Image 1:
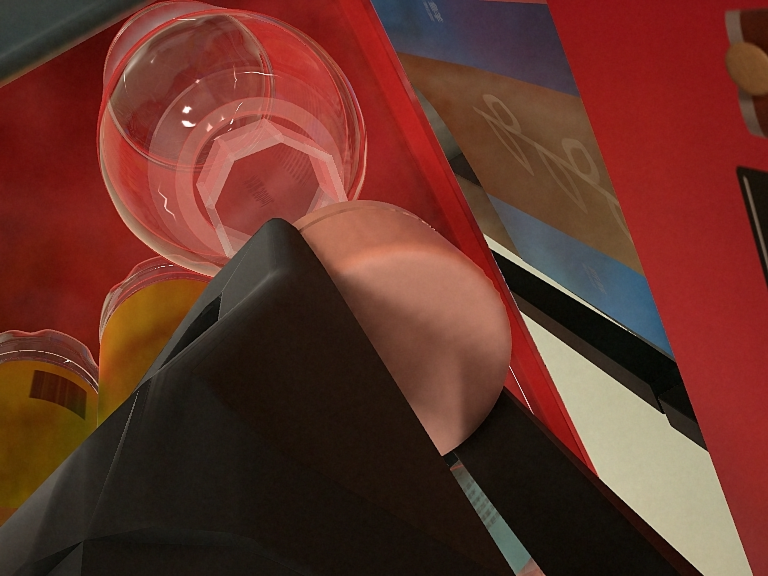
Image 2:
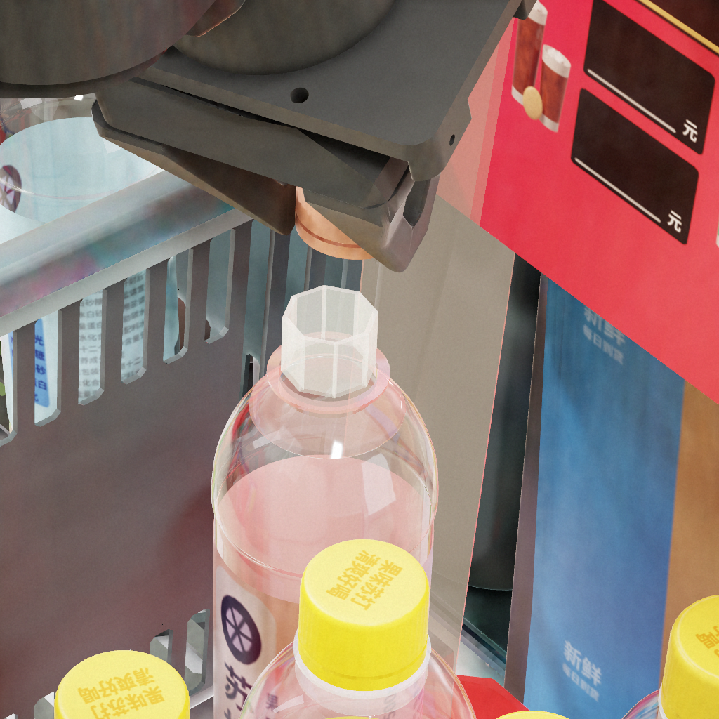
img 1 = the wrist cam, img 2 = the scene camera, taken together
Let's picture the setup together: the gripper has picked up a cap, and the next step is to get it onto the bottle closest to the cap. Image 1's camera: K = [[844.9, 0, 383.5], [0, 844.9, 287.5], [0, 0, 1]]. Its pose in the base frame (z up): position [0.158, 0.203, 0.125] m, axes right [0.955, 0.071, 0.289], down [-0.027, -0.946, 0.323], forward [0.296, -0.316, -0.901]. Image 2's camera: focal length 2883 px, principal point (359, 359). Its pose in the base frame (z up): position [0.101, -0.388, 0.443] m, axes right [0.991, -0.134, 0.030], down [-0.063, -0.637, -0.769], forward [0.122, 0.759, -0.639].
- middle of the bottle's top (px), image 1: (279, 206)
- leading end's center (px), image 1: (356, 306)
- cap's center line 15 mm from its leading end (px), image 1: (387, 349)
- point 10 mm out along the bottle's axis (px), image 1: (290, 221)
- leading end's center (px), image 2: (356, 222)
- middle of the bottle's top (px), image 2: (330, 315)
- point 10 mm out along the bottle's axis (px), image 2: (331, 283)
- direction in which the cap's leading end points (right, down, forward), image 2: [-0.02, 0.77, 0.64]
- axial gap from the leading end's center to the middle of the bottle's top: 3.3 cm
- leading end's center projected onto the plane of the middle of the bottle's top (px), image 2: (352, 328)
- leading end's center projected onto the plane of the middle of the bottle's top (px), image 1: (305, 240)
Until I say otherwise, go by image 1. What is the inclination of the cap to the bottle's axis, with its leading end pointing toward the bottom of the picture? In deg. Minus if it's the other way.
0
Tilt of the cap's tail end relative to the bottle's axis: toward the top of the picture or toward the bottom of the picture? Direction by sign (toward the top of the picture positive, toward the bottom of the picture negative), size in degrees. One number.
0
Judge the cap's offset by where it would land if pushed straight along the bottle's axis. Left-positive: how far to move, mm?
4 mm
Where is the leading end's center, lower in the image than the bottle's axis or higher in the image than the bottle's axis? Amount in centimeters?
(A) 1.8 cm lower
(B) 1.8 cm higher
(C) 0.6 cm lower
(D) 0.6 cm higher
C
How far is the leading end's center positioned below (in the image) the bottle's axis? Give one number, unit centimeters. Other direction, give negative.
0.6
